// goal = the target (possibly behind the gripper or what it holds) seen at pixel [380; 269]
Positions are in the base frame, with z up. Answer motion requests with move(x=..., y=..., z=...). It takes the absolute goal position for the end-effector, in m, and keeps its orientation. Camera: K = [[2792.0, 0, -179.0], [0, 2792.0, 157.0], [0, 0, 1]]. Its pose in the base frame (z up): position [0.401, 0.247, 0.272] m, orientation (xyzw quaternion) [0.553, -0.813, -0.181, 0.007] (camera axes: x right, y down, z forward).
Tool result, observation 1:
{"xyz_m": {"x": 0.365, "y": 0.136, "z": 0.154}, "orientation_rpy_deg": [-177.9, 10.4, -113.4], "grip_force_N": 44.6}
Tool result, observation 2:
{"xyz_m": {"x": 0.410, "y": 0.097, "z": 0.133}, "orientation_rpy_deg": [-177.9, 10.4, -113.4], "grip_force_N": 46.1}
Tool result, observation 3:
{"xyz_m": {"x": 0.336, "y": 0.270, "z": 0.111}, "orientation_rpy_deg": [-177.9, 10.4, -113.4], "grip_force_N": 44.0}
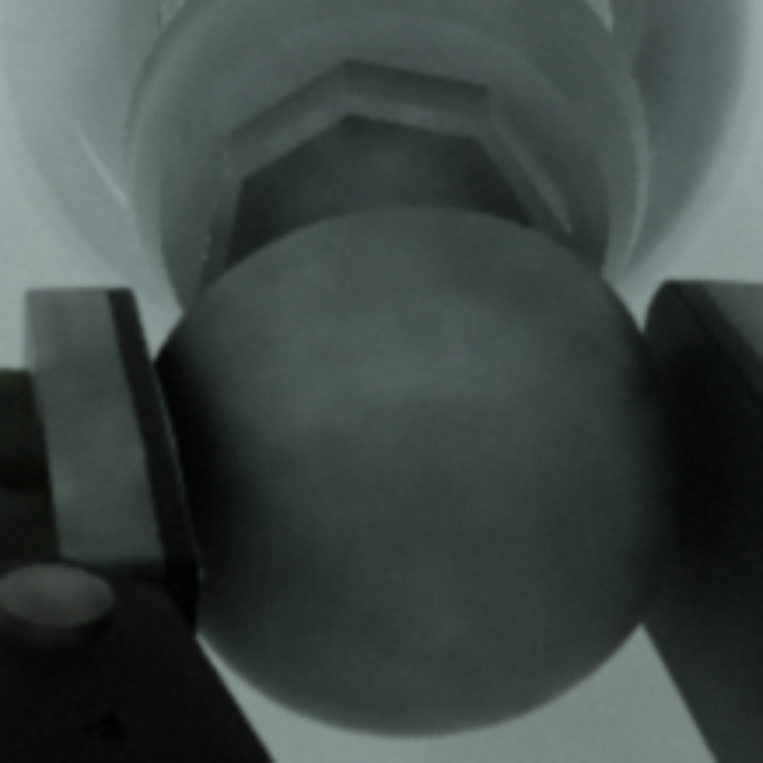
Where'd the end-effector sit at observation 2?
{"x": 0.410, "y": 0.097, "z": 0.133}
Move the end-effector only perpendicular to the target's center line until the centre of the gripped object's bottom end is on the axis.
move(x=0.338, y=0.270, z=0.111)
